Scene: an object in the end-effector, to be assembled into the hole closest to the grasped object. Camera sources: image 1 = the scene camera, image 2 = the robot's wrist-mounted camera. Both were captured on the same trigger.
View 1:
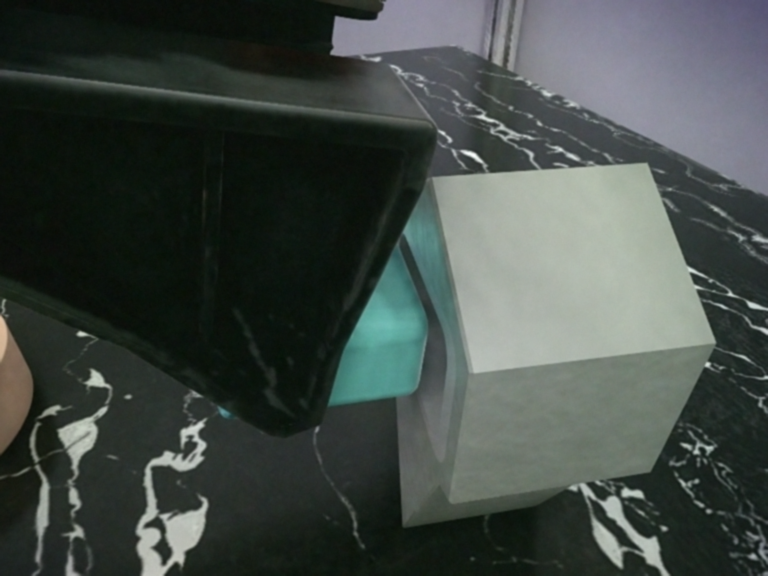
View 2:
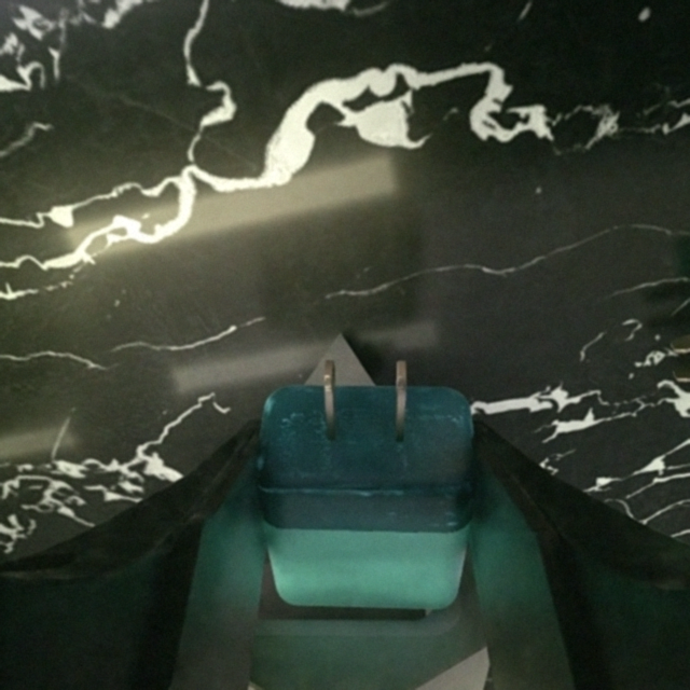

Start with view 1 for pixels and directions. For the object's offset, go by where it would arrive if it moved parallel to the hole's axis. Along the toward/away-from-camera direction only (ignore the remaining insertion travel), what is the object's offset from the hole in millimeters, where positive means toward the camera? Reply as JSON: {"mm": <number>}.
{"mm": -4.4}
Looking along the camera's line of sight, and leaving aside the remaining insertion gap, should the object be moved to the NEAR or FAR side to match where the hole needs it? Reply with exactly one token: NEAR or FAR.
NEAR
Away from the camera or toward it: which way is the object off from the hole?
away
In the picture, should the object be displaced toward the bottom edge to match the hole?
Yes
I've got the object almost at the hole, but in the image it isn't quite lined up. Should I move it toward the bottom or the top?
bottom
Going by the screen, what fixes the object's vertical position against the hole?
Bring it lower
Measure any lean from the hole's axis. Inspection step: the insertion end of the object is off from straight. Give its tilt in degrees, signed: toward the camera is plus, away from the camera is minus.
-3°
